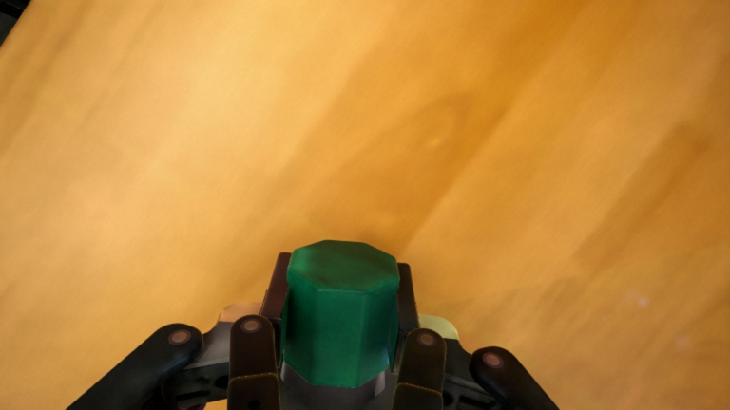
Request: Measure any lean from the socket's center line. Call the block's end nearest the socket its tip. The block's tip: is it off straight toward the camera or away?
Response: Toward, by 12°.

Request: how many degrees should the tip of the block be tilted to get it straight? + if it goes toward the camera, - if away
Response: -12°

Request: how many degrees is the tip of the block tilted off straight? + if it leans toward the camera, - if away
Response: +12°

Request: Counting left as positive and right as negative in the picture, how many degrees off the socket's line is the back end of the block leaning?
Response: 4°

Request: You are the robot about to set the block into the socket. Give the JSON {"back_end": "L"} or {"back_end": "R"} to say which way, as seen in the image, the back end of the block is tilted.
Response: {"back_end": "L"}
